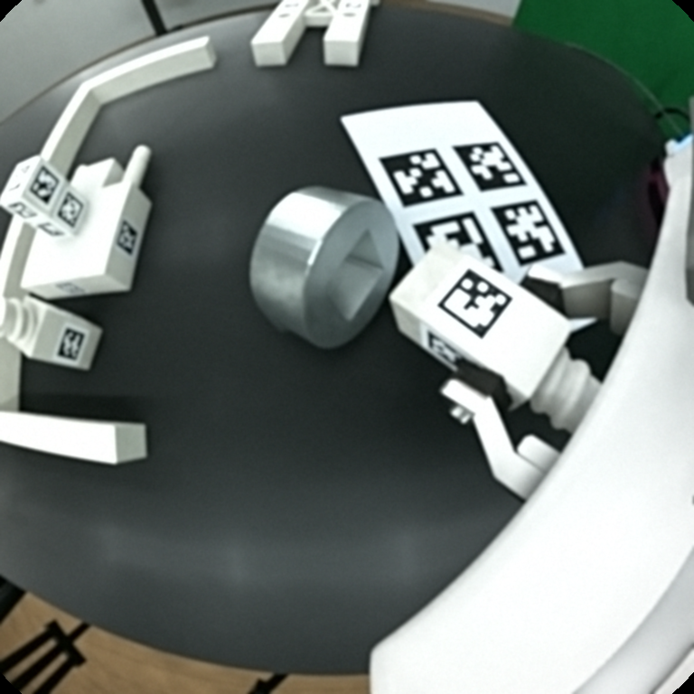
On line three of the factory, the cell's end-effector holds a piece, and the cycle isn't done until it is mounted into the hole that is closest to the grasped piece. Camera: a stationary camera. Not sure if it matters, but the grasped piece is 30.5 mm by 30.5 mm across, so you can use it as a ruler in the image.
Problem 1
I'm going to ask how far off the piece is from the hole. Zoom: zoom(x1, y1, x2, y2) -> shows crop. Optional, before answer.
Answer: zoom(210, 130, 610, 530)
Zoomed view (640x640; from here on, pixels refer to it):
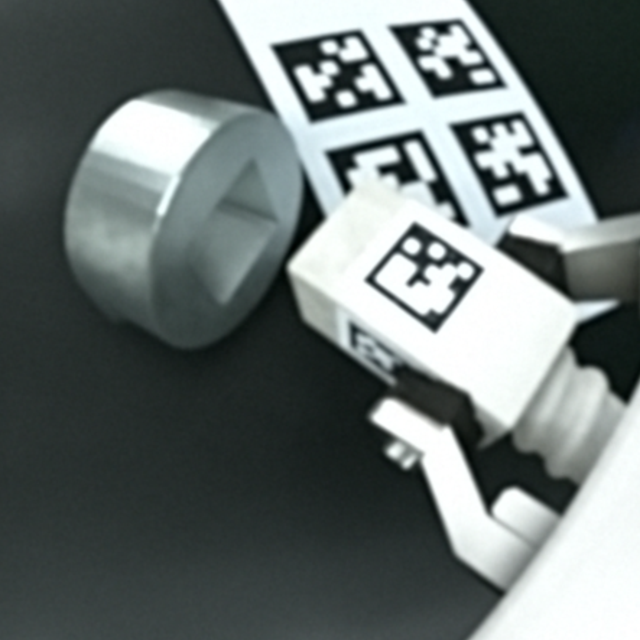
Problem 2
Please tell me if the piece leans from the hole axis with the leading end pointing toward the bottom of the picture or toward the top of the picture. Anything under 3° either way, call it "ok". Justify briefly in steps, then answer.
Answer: Leading end at [333, 249]
50 mm back along its center line: [507, 370]
If it were straight, that would be at [525, 339]
The difference has a component of 36.1 px toward the bottom of the picture
At about 4.52 px/mm, that's 36.1 / 4.52 = 8.0 mm
Its back end leans asin(8.0 / 50) = 9° that way, so its leading end points toward the top of the picture
Final answer: up
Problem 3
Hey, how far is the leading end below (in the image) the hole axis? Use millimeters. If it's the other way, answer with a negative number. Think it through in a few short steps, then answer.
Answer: Leading end at [333, 249], hole at [236, 235]
Gap along the axis ≈ 29.8 mm
Pushed straight in, it lands at [235, 210]
Its miss has a component of 23.0 px toward the top of the picture
Scale that way ≈ 3.64 px/mm
Offset = 23.0 / 3.64 = 6.3 mm
Final answer: -6.3
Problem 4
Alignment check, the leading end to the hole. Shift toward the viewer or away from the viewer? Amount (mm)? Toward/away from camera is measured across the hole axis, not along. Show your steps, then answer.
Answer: Leading end at [333, 249], hole at [236, 235]
Gap along the axis ≈ 29.8 mm
Pushed straight in, it lands at [235, 210]
Its miss has a component of 10.5 px toward the viewer
Scale that way ≈ 1.86 px/mm
Offset = 10.5 / 1.86 = 5.6 mm
Final answer: away, 5.6 mm
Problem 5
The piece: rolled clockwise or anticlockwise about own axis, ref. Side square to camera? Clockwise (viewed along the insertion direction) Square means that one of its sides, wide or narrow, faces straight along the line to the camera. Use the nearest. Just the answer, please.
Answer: clockwise
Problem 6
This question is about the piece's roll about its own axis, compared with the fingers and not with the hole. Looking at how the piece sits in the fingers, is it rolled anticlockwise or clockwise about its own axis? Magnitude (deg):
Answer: 0°
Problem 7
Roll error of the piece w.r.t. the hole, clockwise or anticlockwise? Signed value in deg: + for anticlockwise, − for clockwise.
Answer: +1
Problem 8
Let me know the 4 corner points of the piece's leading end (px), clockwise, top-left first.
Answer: [367, 171], [369, 238], [302, 318], [285, 265]
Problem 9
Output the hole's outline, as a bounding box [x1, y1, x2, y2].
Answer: [181, 154, 279, 308]
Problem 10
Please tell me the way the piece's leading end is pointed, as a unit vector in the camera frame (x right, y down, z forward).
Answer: [-0.71, -0.57, 0.41]
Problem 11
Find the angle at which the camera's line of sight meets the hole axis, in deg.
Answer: 60°
